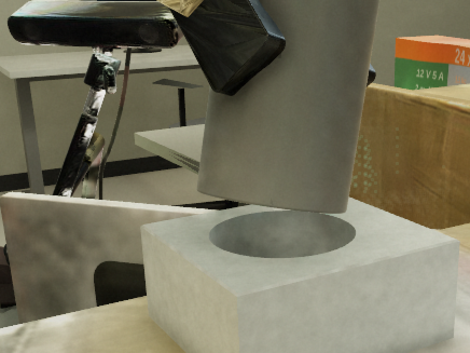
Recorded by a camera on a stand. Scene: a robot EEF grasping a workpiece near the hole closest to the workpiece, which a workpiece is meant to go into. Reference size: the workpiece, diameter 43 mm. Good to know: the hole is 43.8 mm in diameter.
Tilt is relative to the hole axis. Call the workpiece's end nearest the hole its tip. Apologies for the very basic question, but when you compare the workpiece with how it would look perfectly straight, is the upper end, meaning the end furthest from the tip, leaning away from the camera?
Yes
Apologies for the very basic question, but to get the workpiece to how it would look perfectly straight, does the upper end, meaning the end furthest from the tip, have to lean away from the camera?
No
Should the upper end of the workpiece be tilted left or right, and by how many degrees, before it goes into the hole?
Left, 10 degrees
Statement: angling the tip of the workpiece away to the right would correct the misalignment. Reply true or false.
true
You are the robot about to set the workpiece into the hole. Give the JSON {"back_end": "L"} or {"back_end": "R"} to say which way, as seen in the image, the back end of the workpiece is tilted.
{"back_end": "R"}
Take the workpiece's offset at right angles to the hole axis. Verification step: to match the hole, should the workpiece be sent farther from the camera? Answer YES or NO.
YES
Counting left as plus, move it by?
-2.9 mm
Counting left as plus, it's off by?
2.9 mm
